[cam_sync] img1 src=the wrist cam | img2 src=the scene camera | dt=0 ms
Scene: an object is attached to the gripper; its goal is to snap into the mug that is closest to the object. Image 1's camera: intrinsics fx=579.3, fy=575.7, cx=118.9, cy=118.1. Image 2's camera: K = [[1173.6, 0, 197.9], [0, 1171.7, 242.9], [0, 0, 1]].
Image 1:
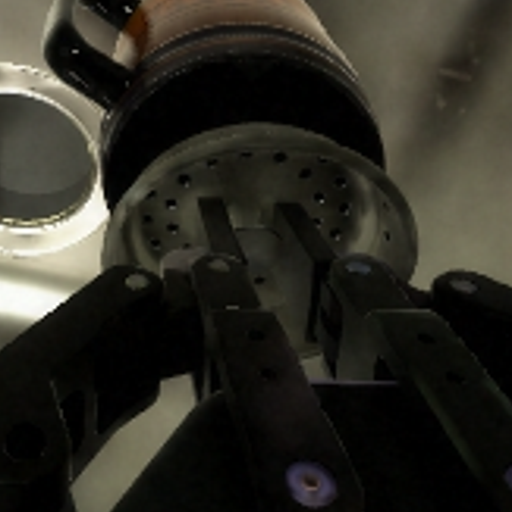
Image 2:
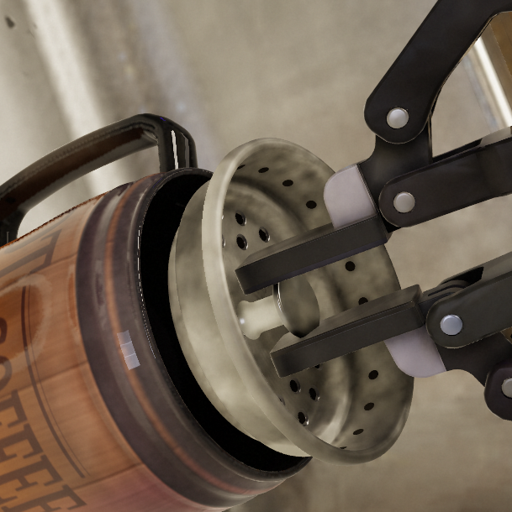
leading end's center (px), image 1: (243, 212)
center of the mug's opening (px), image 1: (241, 186)
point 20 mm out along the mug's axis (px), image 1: (250, 227)
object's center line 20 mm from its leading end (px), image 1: (253, 260)
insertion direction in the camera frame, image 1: [0.07, -0.46, 0.89]
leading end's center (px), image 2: (247, 321)
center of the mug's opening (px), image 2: (241, 317)
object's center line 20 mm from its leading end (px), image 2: (311, 298)
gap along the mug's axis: 4.5 mm
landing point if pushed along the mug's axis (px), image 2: (232, 327)
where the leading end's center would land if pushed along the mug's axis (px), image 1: (241, 203)
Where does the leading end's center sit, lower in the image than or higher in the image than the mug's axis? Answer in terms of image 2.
lower
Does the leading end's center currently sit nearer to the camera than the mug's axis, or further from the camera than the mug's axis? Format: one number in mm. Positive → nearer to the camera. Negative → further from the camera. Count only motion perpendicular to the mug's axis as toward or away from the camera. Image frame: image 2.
6.1
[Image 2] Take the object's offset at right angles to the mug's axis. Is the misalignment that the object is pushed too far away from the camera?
No
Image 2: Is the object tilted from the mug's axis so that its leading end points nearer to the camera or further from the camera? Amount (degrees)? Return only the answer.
further, 4 deg
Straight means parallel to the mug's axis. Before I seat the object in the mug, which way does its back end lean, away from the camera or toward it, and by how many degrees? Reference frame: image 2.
Toward the camera, by 4 degrees.
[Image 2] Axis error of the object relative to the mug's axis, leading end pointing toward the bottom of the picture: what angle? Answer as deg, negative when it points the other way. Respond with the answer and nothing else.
-2
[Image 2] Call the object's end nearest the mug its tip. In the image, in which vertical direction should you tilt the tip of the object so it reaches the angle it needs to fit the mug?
Down
